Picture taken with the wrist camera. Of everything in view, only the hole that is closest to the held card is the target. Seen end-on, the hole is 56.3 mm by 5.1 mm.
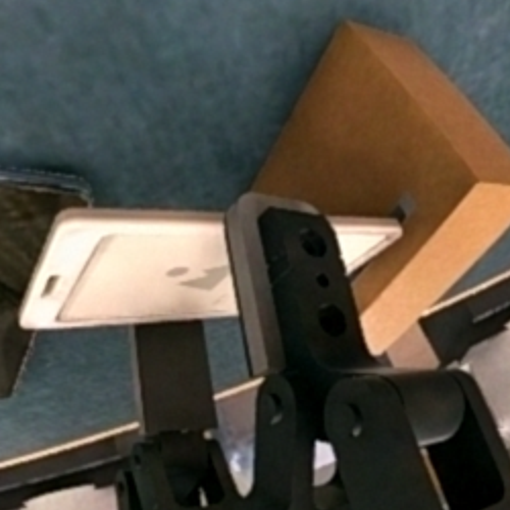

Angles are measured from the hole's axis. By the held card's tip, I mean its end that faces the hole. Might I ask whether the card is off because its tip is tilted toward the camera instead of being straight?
No
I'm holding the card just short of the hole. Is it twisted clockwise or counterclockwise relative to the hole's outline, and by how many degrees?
Clockwise, 12 degrees.
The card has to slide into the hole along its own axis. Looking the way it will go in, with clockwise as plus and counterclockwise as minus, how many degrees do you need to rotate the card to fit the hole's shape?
-12°
